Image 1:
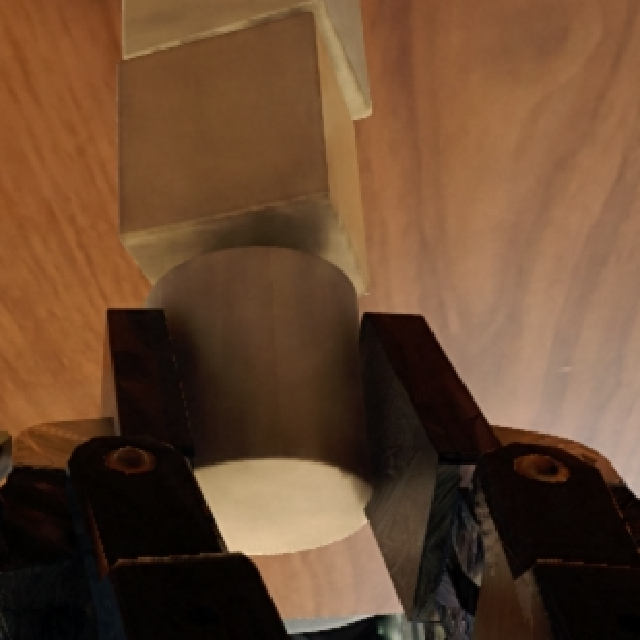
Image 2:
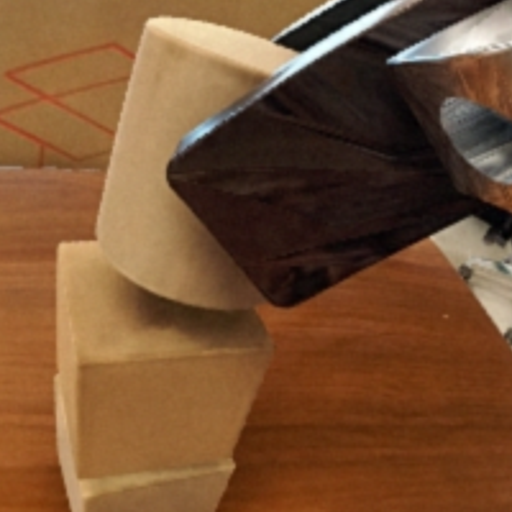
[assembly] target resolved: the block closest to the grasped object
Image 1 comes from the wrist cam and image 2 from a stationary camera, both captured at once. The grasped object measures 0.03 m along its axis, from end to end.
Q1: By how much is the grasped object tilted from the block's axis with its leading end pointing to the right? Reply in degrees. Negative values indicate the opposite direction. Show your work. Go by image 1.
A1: Leading end at (249, 306)
30 mm back along its center line: (262, 510)
If it were straight, that would be at (262, 518)
The difference has a component of 0.2 px to the right
At about 8.17 px/mm, that's 0.2 / 8.17 = 0.0 mm
Its back end leans asin(0.0 / 30) = 0° that way
Answer: 0
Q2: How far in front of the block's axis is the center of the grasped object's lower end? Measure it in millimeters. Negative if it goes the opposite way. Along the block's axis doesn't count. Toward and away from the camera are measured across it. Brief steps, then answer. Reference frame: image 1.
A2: Image 1: leading end at (249, 306), block at (248, 268)
Image 2: leading end at (193, 247), block at (159, 288)
Let g be the gap along the axis, d the offset away from image 1's camera, and s the offset to the right in image 1
s ≈ -0.3 mm
In image 1 it looks 5.1 mm out along the axis: 0.87 g + 0.49 d = 5.1
In image 2 it looks 3.8 mm across the axis (right is positive): -0.99 d + 0.1 s = 3.8
Solving: g = 8.0 mm, d = -3.9 mm
Answer: 3.9
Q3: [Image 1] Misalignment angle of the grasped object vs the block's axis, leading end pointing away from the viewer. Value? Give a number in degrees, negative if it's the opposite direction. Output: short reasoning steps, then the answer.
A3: If it were straight, the grasped object would be seen about 62° from end-on
It's seen about 57° from end-on
Its back end leans 62 - 57 = 5° toward the viewer, so its leading end points away from the viewer
Answer: 5
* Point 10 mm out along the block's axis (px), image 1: (252, 332)
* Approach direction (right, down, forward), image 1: [0.01, -0.91, 0.41]
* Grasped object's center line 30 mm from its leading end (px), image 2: (265, 52)
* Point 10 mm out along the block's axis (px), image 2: (169, 233)
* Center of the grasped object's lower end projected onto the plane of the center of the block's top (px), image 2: (183, 289)
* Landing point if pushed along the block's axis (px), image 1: (246, 255)
